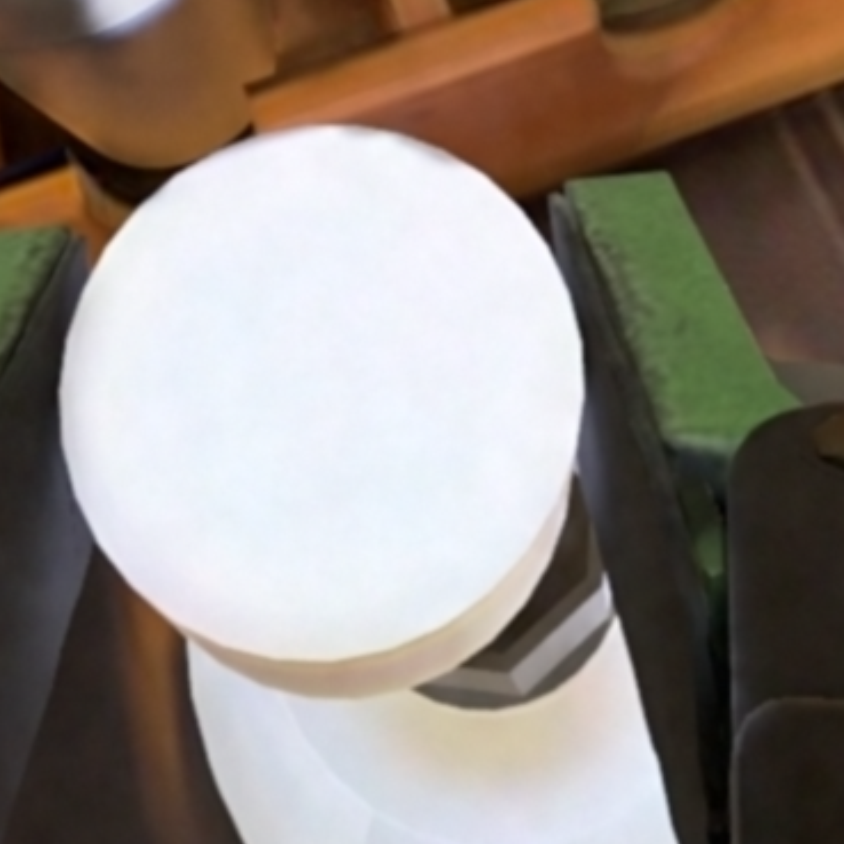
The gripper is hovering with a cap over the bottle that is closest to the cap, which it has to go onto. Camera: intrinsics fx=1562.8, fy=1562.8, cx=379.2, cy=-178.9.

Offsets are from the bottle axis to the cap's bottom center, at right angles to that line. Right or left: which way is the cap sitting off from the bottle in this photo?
left
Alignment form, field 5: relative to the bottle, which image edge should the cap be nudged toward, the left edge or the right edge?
Right edge
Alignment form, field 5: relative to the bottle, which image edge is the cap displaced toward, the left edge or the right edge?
Left edge
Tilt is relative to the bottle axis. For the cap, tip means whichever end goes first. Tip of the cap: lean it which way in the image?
Right
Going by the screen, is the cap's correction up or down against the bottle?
The correction is up on the screen.
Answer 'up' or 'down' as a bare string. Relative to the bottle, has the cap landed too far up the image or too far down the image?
down
